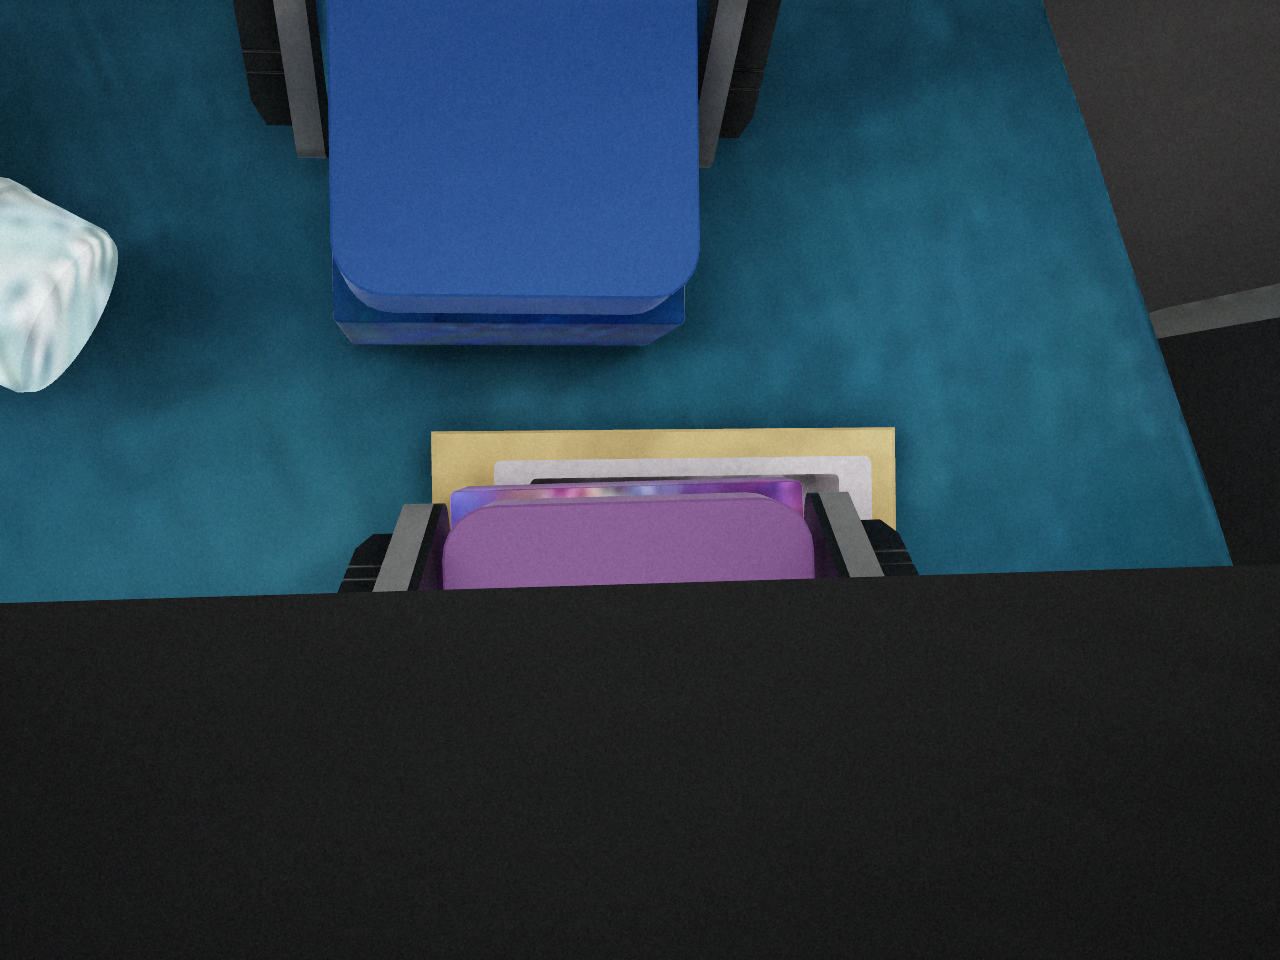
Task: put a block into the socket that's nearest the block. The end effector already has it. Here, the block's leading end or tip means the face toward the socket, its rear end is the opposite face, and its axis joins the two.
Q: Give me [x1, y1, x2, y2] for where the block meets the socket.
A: [200, 180, 980, 960]
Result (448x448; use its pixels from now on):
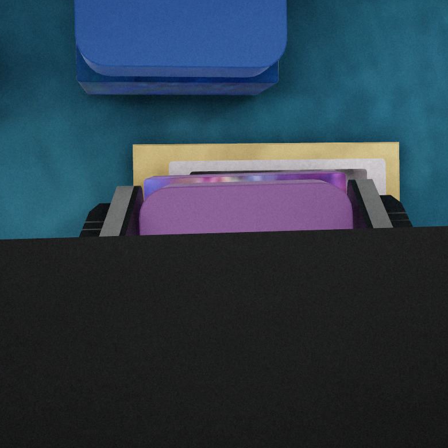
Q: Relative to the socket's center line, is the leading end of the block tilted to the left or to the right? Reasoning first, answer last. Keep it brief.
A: Leading end at (245, 220)
30 mm back along its center line: (246, 230)
If it were straight, that would be at (262, 228)
The difference has a component of 16.0 px to the left
At about 3.43 px/mm, that's 16.0 / 3.43 = 4.7 mm
Its rear end leans asin(4.7 / 30) = 9° that way, so its leading end points to the right
So: right
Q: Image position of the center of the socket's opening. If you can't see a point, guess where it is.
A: (280, 216)
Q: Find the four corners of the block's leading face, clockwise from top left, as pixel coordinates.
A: (151, 175), (337, 170), (340, 263), (154, 269)
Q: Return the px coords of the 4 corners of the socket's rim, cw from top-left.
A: (189, 171), (367, 168), (368, 259), (190, 266)
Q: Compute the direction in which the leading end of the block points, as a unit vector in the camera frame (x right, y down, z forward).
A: [-0.01, -0.03, 1.00]
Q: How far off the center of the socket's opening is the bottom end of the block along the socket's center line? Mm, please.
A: Unclear from nearly end-on: about 0 to 14 mm. A look from the side would settle it.
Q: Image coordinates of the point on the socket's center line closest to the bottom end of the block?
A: (285, 218)
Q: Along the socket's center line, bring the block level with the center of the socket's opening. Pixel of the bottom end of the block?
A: (242, 218)
